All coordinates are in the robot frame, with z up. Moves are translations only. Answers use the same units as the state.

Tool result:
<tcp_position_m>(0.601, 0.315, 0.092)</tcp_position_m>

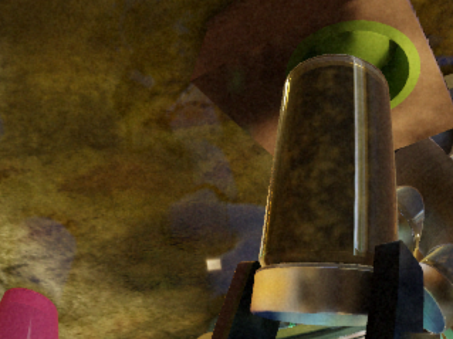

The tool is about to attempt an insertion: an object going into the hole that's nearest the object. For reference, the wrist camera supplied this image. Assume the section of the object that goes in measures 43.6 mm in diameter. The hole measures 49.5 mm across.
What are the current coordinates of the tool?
(0.601, 0.315, 0.092)
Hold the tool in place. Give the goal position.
(0.601, 0.315, 0.092)
